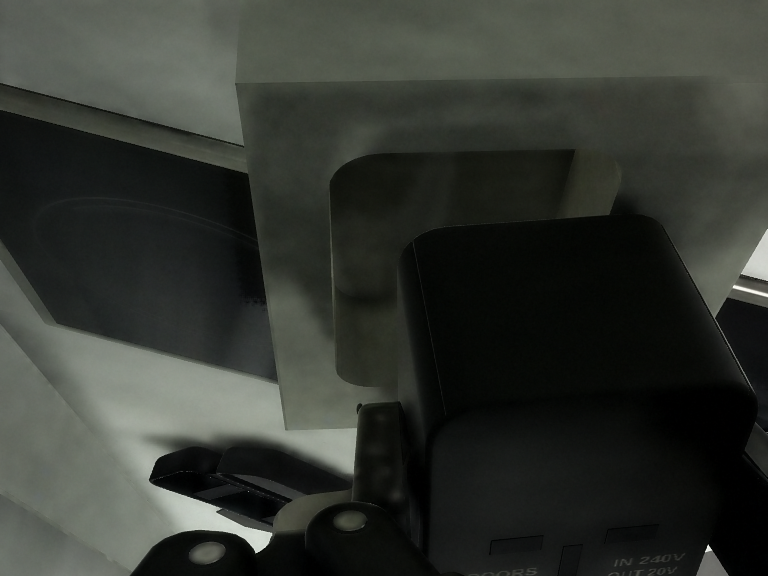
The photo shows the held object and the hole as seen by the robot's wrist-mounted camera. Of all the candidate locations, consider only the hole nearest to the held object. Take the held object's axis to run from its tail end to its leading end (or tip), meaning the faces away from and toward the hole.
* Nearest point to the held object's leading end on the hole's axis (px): (465, 347)
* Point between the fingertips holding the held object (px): (538, 441)
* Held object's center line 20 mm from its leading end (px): (542, 453)
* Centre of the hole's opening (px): (458, 288)

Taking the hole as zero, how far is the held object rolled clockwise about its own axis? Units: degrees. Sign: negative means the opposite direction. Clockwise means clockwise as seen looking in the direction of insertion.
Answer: -1

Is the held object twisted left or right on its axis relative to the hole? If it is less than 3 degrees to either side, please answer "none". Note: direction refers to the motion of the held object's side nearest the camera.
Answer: none
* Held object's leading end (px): (518, 373)

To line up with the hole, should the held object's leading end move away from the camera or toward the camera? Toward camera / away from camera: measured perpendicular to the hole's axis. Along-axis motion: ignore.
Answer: Toward
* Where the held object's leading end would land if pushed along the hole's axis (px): (510, 316)
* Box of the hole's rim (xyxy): [326, 147, 633, 388]

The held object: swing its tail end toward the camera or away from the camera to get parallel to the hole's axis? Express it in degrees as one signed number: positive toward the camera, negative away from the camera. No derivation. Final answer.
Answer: -14
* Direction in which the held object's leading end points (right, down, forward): [-0.10, -0.65, 0.75]
